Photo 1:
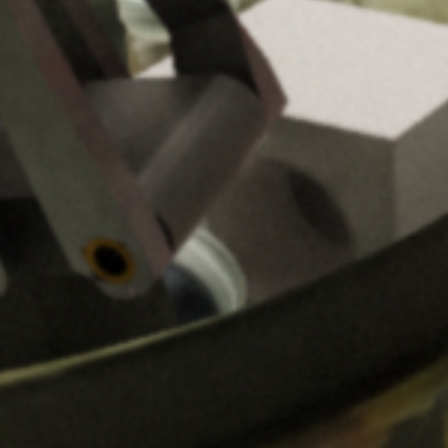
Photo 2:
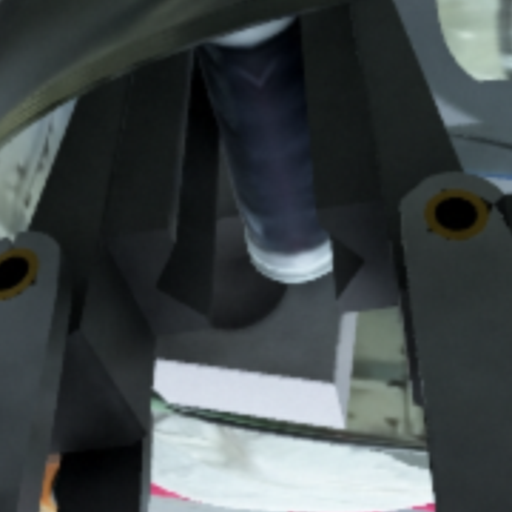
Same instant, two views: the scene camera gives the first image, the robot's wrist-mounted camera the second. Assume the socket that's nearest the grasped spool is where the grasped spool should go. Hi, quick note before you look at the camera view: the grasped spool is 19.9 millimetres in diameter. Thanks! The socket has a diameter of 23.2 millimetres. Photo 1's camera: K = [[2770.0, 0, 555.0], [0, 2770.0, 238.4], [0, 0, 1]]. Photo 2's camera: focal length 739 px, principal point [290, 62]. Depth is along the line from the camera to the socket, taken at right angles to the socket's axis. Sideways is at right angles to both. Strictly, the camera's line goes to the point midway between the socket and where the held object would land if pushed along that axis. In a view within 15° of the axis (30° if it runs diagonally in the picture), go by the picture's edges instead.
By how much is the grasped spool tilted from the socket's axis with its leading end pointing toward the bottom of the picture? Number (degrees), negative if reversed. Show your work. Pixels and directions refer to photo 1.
Leading end at [180, 266]
10 mm back along its center line: [149, 315]
If it were straight, that would be at [139, 296]
The difference has a component of 21.8 px toward the bottom of the picture
At about 7.5 px/mm, that's 21.8 / 7.5 = 2.9 mm
Its rear end leans asin(2.9 / 10) = 17° that way, so its leading end points toward the top of the picture
Answer: -17

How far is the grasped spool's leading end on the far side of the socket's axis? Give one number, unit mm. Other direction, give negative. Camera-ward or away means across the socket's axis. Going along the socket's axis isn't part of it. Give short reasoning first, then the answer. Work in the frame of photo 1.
Photo 1: leading end at [180, 266], socket at [280, 238]
Photo 2: leading end at [299, 242], socket at [232, 270]
Let g be the gap along the axis, d the offset away from photo 1's camera, and s the offset downward in photo 1
s ≈ -4.8 mm
In photo 1 it looks 13.2 mm out along the axis: 0.65 g + 0.76 d + 0.01 s = 13.2
In photo 2 it looks 14.0 mm across the axis (right is positive): 0.99 d - 0.13 s = 14.0
Solving: g = 4.6 mm, d = 13.5 mm
Answer: 13.5
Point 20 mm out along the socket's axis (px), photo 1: [199, 297]
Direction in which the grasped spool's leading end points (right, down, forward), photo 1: [0.33, -0.65, 0.68]
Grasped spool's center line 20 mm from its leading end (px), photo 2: [282, 167]
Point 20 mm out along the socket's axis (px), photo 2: [213, 228]
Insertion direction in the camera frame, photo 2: [0.11, 0.60, 0.79]
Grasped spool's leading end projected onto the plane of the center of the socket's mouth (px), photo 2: [301, 251]
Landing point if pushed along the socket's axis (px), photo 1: [198, 253]
